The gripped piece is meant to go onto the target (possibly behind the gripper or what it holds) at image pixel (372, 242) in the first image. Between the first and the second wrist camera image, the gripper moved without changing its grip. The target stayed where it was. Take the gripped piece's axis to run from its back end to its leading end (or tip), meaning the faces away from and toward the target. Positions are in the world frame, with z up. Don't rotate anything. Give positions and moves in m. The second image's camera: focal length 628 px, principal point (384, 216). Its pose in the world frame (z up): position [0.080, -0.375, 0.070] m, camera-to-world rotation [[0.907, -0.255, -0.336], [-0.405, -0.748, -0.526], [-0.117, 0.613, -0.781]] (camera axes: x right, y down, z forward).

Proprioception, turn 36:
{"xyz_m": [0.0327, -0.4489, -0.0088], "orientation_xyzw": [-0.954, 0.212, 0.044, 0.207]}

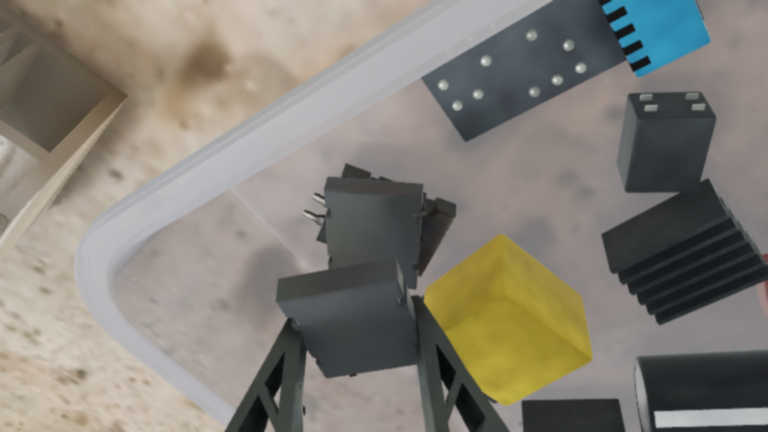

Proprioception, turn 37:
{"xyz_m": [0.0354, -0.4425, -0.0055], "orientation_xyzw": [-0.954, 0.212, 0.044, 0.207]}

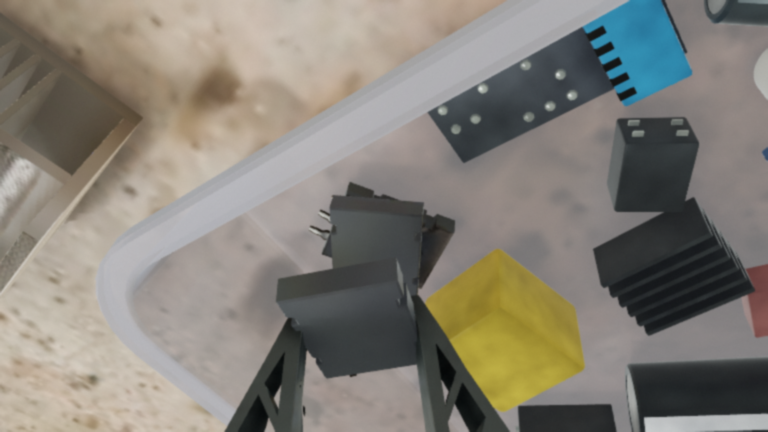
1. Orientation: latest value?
[-0.954, 0.212, 0.044, 0.207]
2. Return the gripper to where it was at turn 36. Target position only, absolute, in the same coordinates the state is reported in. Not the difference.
[0.0327, -0.4489, -0.0088]
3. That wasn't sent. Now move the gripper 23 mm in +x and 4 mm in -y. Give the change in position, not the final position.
[0.0230, -0.0040, 0.0000]
